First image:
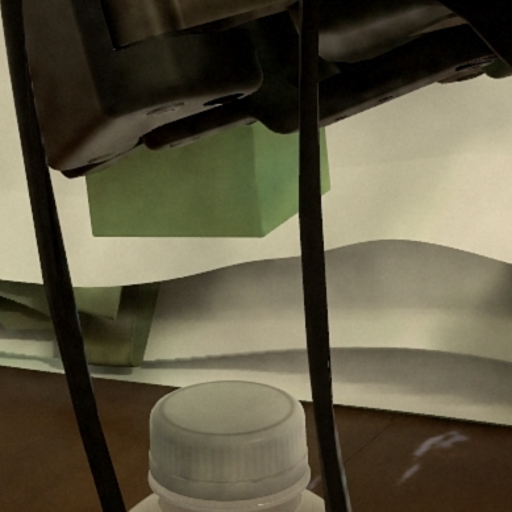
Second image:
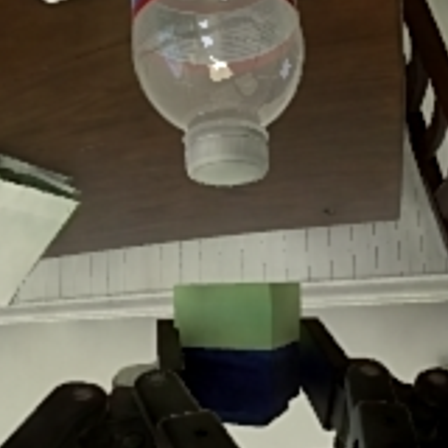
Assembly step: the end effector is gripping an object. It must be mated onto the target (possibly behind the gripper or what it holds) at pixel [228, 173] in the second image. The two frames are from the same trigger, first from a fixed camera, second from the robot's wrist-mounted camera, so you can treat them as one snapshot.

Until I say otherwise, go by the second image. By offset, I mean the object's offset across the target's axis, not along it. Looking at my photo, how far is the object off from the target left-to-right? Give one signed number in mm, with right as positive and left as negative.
+2.1 mm
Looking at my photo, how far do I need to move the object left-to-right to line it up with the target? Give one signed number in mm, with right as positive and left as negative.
-2.1 mm
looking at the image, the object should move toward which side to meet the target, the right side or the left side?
the left side
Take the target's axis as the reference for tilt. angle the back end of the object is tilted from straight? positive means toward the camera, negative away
-7°
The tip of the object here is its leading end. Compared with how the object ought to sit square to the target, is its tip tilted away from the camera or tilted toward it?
Toward it
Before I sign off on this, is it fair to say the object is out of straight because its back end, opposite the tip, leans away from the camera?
Yes
